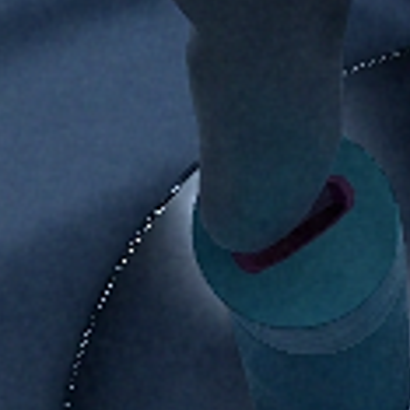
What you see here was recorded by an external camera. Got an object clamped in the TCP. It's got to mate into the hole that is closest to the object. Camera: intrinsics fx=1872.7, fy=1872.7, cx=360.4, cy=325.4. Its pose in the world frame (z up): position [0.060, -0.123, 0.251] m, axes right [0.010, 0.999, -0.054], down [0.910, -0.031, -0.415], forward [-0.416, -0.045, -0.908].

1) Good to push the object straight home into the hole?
No. Tilt the object's back end 6° left and 3° toward the top of the picture, pivoting on its leading end. Move the object 2.0 mm right and 0.7 mm toward the top of the picture. Then slide it straight in.
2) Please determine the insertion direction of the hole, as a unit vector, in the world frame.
[-0.29, 0.00, -0.96]
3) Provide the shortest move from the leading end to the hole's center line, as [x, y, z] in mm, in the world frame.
[-0.6, 2.0, 0.2]
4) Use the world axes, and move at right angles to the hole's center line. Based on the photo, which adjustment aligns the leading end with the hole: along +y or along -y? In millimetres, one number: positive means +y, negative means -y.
2.0
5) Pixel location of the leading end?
(272, 228)
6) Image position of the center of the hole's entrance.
(294, 225)
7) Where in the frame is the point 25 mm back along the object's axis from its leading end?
(273, 191)
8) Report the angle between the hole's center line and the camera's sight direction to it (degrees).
12
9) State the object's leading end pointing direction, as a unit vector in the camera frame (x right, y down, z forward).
[-0.05, 0.07, 1.00]
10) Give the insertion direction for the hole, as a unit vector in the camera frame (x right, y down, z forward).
[0.05, 0.13, 0.99]
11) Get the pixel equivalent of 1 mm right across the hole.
10.1
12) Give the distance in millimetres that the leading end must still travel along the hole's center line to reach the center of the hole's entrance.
Unclear from nearly end-on: roughly 0 to 6 mm. A look from the side would help.
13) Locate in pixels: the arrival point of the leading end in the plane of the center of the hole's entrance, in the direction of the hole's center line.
(274, 232)
